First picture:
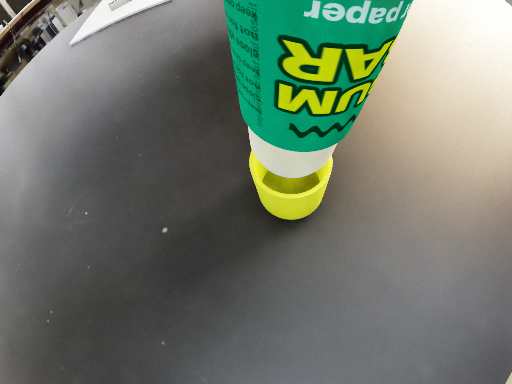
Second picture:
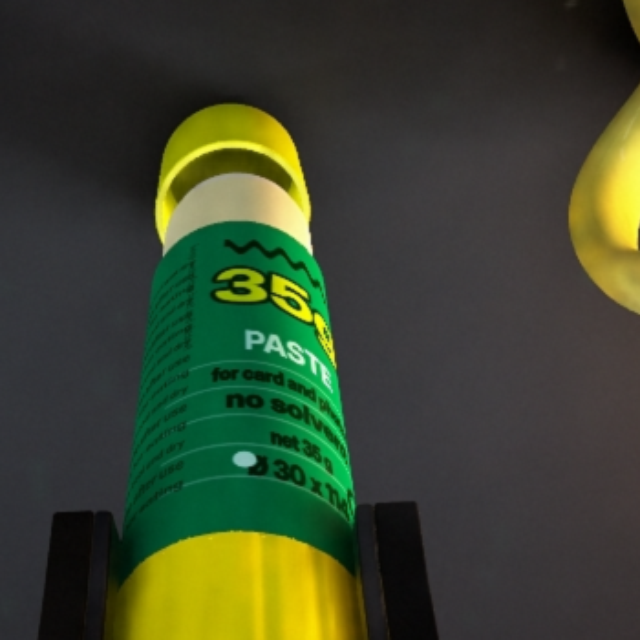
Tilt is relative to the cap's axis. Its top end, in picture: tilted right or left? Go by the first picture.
right

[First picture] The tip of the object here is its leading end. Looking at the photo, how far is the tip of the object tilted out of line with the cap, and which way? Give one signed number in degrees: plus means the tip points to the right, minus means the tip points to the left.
-5°

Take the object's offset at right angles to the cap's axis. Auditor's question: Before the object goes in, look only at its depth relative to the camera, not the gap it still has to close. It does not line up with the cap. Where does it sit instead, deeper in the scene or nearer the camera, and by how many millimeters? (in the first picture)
Deeper in the scene, 1 mm

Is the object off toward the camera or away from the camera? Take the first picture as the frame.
away from the camera

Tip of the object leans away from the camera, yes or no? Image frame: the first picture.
Yes

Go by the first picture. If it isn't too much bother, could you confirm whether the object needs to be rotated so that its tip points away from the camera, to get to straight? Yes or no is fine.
No

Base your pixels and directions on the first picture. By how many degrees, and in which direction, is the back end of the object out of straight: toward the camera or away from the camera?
5°, toward the camera
